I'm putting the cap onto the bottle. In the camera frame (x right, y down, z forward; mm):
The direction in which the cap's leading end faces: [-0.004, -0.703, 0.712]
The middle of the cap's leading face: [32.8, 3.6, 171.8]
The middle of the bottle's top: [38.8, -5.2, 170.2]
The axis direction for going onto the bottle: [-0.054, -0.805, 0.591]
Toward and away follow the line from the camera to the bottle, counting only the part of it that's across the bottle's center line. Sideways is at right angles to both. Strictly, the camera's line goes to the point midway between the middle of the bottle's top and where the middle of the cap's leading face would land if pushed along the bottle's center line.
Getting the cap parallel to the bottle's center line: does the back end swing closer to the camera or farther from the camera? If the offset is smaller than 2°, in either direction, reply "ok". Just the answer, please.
farther
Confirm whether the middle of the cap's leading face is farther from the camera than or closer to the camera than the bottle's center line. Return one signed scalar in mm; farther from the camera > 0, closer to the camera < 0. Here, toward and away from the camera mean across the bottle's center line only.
4.3
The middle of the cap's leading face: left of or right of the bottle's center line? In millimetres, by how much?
7.9 mm left
